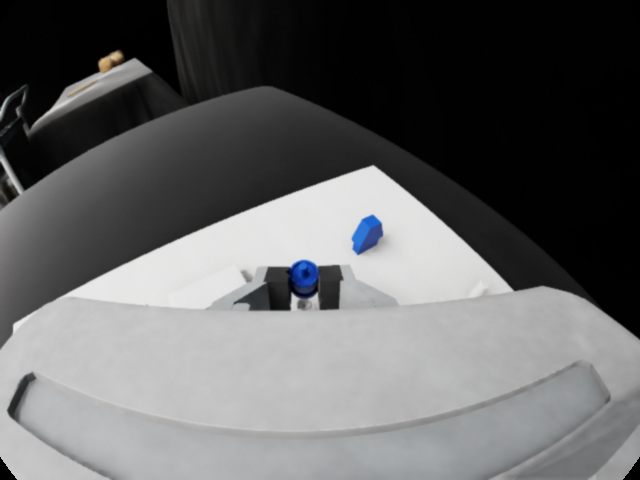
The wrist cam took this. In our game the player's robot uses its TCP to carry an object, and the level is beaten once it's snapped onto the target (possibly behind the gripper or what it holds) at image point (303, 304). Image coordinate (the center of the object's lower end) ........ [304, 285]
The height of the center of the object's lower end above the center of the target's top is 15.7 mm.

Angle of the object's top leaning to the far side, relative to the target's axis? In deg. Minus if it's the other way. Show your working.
If it were straight, the object would be seen about 31° from end-on
It's seen about 22° from end-on
Its top leans 31 - 22 = 9° to the near side, so its bottom points to the far side
So: -9

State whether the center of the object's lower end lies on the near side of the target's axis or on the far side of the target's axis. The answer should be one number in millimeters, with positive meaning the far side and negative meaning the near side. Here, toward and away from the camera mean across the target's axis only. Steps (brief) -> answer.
Bottom at [304, 285], target at [303, 304]
Gap along the axis ≈ 15.7 mm
Pushed straight on, it lands at [304, 300]
Its miss has a component of 3.8 px to the far side
Scale that way ≈ 1.66 px/mm
Offset = 3.8 / 1.66 = 2.3 mm
So: 2.3

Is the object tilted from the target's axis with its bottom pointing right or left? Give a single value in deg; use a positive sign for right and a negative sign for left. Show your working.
Bottom at [304, 285]
20 mm back along its center line: [303, 267]
If it were straight, that would be at [304, 261]
The difference has a component of 0.8 px left
At about 2.39 px/mm, that's 0.8 / 2.39 = 0.3 mm
Its top leans asin(0.3 / 20) = 1° that way, so its bottom points right
So: 1
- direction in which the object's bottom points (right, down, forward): [-0.03, 0.53, 0.85]
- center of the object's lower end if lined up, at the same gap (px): [303, 289]
